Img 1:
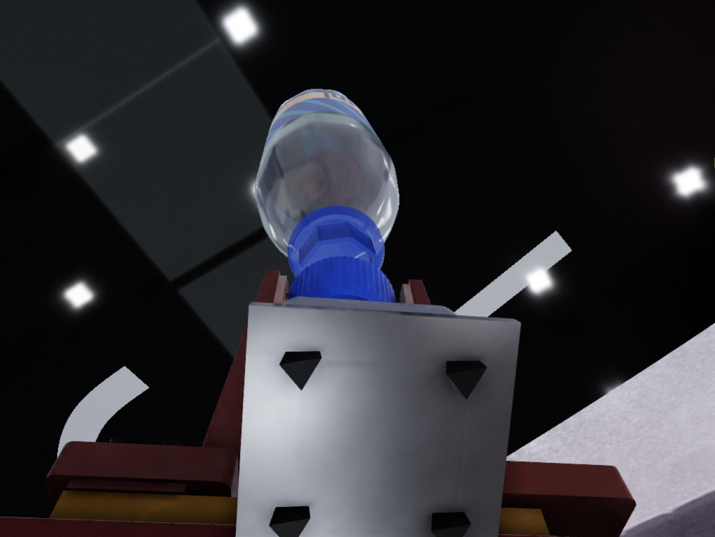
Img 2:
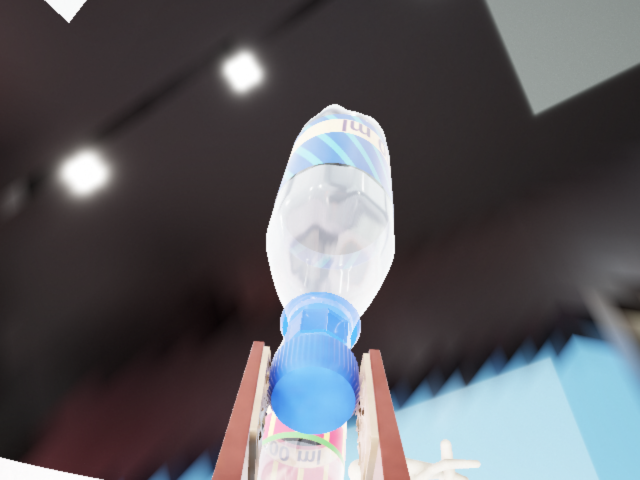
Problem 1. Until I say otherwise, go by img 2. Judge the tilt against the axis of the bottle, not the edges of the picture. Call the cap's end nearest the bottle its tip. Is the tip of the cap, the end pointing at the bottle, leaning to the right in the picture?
No
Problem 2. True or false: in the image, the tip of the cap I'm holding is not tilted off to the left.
False
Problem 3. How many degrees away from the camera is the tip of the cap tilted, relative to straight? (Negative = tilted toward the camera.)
7°
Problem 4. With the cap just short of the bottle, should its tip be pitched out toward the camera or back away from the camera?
Out toward the camera
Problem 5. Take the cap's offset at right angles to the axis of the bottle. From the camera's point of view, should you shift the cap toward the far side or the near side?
The far side
